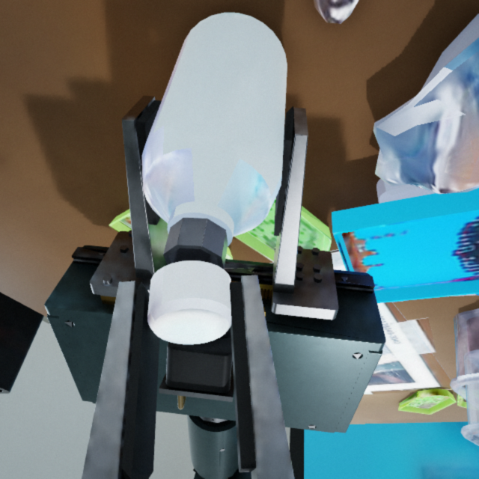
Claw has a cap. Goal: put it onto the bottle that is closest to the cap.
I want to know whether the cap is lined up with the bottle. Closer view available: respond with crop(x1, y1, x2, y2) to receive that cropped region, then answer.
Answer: crop(110, 210, 250, 350)
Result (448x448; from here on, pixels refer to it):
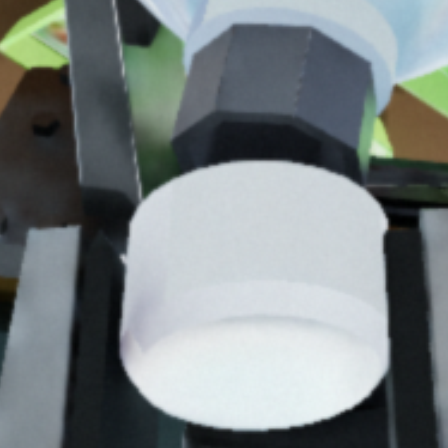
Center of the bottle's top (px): (268, 167)
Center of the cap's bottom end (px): (260, 238)
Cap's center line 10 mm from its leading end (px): (260, 342)
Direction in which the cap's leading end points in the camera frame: [-0.08, -0.76, 0.64]
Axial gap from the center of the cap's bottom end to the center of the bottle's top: 5.1 mm
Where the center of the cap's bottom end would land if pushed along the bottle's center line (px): (271, 187)
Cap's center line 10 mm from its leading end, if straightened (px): (238, 346)

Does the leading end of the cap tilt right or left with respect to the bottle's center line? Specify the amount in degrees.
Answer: 9.5° left

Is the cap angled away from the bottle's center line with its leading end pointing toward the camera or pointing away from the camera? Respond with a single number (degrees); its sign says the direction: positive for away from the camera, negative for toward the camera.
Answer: +5.6

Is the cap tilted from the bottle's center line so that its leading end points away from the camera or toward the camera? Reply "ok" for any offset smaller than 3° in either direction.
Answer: Away

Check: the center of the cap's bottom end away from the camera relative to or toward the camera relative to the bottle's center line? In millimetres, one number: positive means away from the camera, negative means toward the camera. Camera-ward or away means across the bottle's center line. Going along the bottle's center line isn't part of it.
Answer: +3.3

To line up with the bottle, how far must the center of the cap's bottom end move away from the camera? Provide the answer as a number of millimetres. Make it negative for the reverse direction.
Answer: -3.3

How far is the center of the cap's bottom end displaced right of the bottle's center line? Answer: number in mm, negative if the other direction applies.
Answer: +0.6

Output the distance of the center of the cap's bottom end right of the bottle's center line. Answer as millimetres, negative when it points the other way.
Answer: +0.6
